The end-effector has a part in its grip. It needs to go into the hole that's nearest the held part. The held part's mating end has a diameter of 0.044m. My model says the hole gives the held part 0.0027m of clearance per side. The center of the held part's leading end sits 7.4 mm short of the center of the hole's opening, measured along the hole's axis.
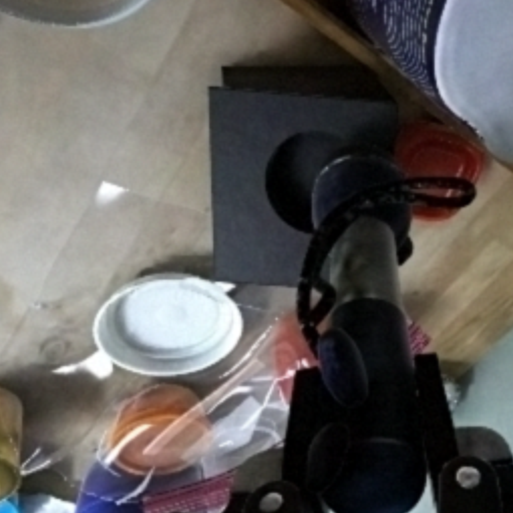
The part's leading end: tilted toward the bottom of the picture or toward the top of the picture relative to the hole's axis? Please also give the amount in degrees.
19 degrees up
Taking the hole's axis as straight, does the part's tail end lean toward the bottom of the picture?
yes
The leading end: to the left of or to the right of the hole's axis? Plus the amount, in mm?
21 mm right
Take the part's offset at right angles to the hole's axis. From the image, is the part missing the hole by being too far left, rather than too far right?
No
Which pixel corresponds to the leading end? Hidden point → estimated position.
(360, 185)
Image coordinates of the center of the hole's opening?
(316, 184)
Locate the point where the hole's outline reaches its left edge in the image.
(264, 184)
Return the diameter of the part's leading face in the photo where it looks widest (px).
91
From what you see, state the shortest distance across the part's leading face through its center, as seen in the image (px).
81
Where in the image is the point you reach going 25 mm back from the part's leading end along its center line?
(362, 213)
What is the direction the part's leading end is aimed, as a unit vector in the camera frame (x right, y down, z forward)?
[-0.05, -0.63, 0.78]
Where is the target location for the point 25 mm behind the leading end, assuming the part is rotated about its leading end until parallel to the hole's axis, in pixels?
(359, 195)
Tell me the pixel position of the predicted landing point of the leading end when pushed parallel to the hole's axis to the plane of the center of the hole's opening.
(361, 182)
